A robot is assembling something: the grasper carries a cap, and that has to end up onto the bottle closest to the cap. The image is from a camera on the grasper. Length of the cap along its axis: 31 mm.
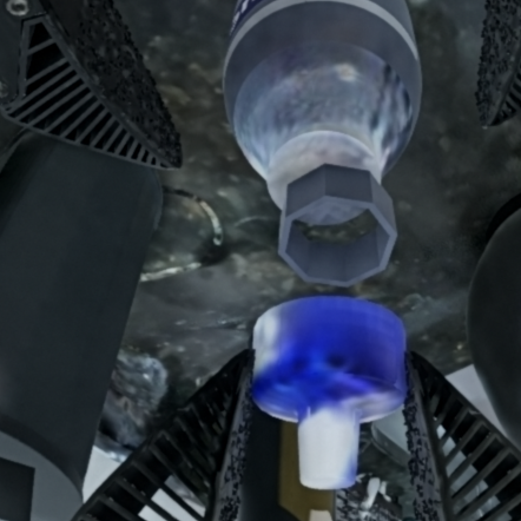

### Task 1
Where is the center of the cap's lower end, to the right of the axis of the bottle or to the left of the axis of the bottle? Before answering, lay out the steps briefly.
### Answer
Leading end at [329, 331], bottle at [336, 243]
Gap along the axis ≈ 14.4 mm
Pushed straight on, it lands at [328, 281]
Its miss has a component of 9.2 px to the left
Scale that way ≈ 4.77 px/mm
Offset = 9.2 / 4.77 = 1.9 mm
So: left
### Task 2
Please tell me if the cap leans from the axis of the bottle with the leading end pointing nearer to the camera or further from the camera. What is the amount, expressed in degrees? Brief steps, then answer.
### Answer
Leading end at [329, 331]
30 mm back along its center line: [328, 478]
If it were straight, that would be at [331, 461]
The difference has a component of 23.6 px further from the camera
At about 2.82 px/mm, that's 23.6 / 2.82 = 8.4 mm
Its tail end leans asin(8.4 / 30) = 16° that way, so its leading end points nearer to the camera
So: 16 degrees nearer
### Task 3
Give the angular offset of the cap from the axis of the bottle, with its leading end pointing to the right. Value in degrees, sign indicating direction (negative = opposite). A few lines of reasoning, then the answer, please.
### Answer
Leading end at [329, 331]
30 mm back along its center line: [328, 478]
If it were straight, that would be at [331, 461]
The difference has a component of 4.1 px to the left
At about 5.7 px/mm, that's 4.1 / 5.7 = 0.7 mm
Its tail end leans asin(0.7 / 30) = 1° that way, so its leading end points to the right
So: 1
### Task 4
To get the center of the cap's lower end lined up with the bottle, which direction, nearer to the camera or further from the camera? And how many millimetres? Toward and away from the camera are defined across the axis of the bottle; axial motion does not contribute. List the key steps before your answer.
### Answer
Leading end at [329, 331], bottle at [336, 243]
Gap along the axis ≈ 14.4 mm
Pushed straight on, it lands at [328, 281]
Its miss has a component of 37.7 px further from the camera
Scale that way ≈ 3.57 px/mm
Offset = 37.7 / 3.57 = 10.6 mm
So: 10.6 mm nearer
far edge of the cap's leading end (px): [331, 361]
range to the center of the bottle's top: 13.2 cm
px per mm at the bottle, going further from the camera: 3.8
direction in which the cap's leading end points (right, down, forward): [0.02, -0.87, 0.50]
